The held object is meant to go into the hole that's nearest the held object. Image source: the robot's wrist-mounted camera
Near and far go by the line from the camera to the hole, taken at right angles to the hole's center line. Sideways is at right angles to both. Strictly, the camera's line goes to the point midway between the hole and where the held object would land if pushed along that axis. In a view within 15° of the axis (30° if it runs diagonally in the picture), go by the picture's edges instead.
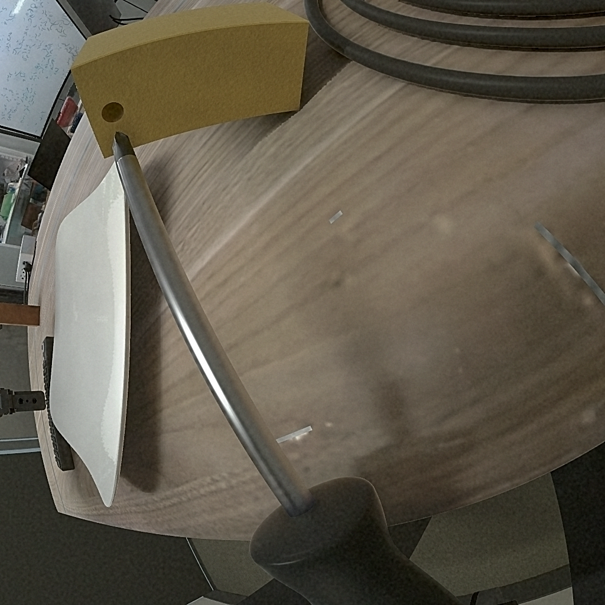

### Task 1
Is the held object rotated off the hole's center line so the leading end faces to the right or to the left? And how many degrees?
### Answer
12° left
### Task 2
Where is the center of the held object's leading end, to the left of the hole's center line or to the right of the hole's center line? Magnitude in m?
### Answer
0.0018 m right
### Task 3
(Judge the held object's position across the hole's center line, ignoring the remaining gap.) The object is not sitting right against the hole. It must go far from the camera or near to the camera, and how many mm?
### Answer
Near to the camera, by 4.6 mm.
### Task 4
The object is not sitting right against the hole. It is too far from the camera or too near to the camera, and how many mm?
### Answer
Too far from the camera, by 4.6 mm.
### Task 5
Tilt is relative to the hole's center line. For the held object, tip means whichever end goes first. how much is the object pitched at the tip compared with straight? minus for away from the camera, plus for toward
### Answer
+7°
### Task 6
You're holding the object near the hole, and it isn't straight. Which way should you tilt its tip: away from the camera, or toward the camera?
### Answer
away
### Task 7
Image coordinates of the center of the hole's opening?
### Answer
(112, 112)
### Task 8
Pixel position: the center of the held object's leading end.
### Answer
(117, 132)
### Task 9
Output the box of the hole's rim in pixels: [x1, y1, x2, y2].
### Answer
[101, 102, 123, 122]
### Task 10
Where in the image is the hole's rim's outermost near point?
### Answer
(113, 102)
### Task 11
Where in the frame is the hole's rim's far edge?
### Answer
(111, 122)
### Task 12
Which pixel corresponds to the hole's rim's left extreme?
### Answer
(101, 113)
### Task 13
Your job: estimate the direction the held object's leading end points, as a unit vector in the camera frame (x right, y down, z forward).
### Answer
[-0.51, -0.84, 0.17]
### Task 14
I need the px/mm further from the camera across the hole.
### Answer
2.9
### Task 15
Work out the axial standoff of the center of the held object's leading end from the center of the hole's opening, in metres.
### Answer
0.0051
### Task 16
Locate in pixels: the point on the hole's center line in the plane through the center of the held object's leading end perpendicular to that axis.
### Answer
(112, 119)
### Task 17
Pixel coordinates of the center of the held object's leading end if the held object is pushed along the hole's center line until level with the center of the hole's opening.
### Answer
(117, 125)
